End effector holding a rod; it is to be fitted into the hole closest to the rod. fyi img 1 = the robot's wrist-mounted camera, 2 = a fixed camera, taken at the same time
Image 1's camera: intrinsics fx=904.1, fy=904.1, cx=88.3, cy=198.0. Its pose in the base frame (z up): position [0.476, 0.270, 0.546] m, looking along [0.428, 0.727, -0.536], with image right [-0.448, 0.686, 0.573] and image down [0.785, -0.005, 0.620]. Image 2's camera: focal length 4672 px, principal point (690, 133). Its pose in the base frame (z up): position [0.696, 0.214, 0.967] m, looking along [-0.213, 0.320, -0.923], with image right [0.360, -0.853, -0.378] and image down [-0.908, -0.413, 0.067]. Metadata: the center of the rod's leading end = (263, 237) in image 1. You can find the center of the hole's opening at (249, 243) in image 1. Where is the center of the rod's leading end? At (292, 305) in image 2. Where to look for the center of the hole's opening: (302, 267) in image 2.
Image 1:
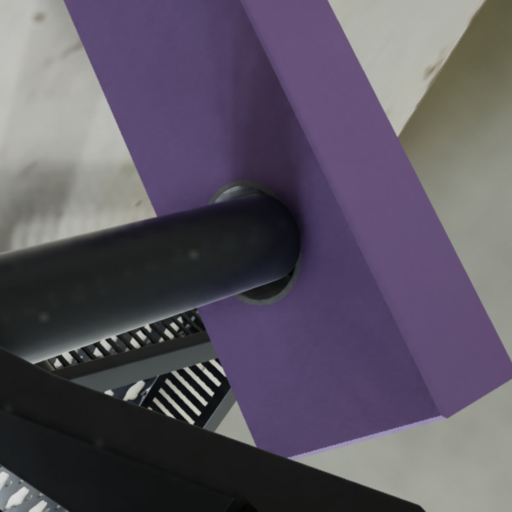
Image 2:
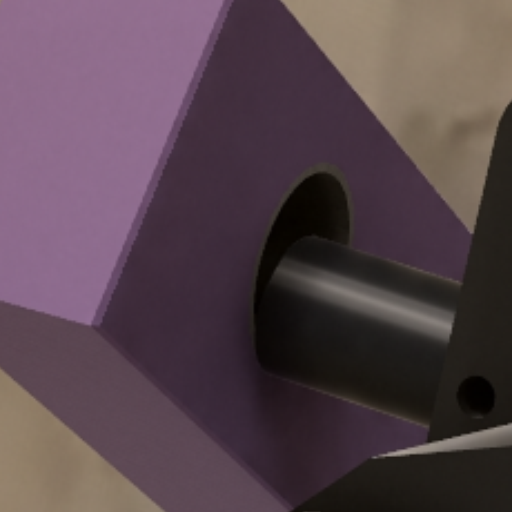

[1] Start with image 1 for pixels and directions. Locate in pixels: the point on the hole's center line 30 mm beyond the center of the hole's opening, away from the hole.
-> (141, 275)

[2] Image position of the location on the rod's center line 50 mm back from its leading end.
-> (75, 291)

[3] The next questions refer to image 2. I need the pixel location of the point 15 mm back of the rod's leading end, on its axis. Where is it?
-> (401, 341)

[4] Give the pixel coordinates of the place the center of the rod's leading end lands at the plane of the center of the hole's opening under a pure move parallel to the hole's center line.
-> (286, 303)

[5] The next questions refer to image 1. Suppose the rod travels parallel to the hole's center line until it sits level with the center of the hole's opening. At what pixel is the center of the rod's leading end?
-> (266, 236)

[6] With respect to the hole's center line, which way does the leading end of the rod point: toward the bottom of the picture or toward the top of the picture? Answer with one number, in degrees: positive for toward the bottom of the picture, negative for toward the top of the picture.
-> 0

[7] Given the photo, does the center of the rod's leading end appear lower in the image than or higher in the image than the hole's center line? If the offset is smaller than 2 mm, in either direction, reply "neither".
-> neither

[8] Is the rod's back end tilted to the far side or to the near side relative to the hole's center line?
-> near side

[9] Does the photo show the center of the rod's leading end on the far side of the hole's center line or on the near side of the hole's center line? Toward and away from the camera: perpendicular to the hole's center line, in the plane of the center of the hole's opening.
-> near side

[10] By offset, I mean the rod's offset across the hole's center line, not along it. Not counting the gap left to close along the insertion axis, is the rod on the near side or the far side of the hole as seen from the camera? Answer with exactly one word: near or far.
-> near
